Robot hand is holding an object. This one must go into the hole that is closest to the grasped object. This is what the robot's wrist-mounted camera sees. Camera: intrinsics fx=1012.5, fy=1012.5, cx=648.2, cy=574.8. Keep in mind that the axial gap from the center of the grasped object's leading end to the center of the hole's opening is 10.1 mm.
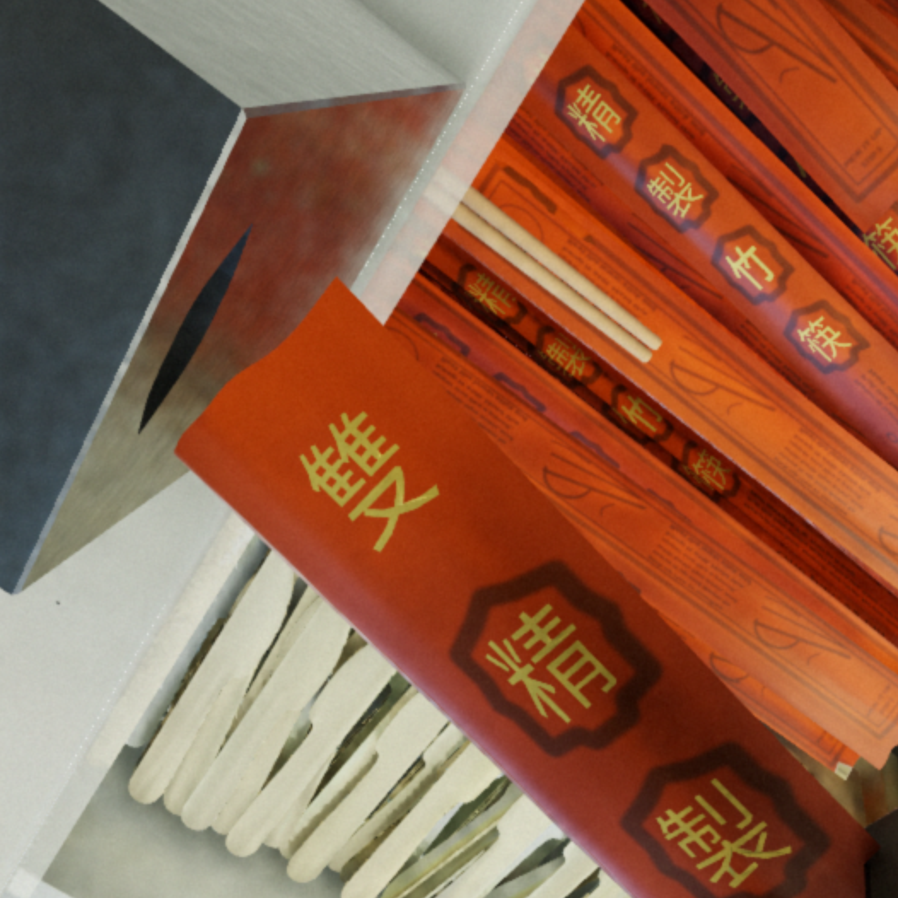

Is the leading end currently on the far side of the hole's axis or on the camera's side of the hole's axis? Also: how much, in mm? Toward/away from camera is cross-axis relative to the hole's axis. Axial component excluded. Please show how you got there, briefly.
Leading end at [246, 364], hole at [191, 335]
Gap along the axis ≈ 10.1 mm
Pushed straight in, it lands at [155, 301]
Its miss has a component of 48.6 px towards the camera
Scale that way ≈ 3.09 px/mm
Offset = 48.6 / 3.09 = 15.7 mm
=> camera's side, 15.7 mm
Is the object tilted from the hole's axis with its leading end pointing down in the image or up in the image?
up
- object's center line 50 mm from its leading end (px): [592, 714]
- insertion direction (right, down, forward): [-0.80, -0.57, -0.19]
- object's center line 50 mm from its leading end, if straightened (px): [649, 645]
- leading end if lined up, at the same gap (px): [269, 389]
